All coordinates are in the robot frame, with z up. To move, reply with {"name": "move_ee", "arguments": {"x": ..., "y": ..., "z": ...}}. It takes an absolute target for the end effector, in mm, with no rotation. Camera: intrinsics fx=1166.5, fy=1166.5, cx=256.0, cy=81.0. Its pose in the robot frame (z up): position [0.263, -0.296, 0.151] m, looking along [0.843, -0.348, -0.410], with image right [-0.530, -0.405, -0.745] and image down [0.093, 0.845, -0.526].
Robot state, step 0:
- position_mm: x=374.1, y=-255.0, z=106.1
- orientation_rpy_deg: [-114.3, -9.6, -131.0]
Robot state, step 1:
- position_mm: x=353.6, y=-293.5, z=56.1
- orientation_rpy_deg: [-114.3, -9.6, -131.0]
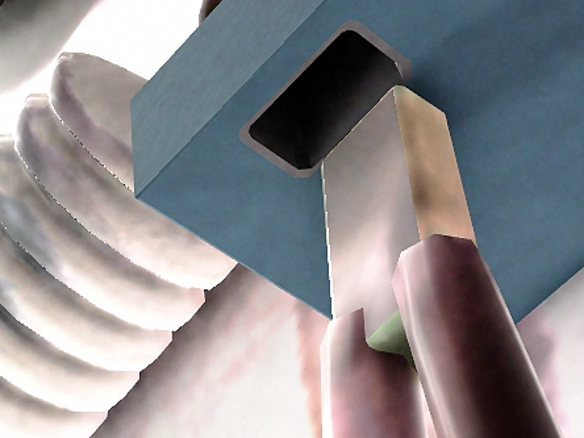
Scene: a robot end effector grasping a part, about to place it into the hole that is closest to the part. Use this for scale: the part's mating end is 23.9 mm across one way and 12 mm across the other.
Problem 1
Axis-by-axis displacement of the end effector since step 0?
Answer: x=-20.5, y=-38.5, z=-50.0
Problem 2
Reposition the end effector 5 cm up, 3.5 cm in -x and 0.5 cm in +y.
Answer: {"name": "move_ee", "arguments": {"x": 318.6, "y": -288.5, "z": 106.1}}
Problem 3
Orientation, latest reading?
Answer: [-114.3, -9.6, -131.0]
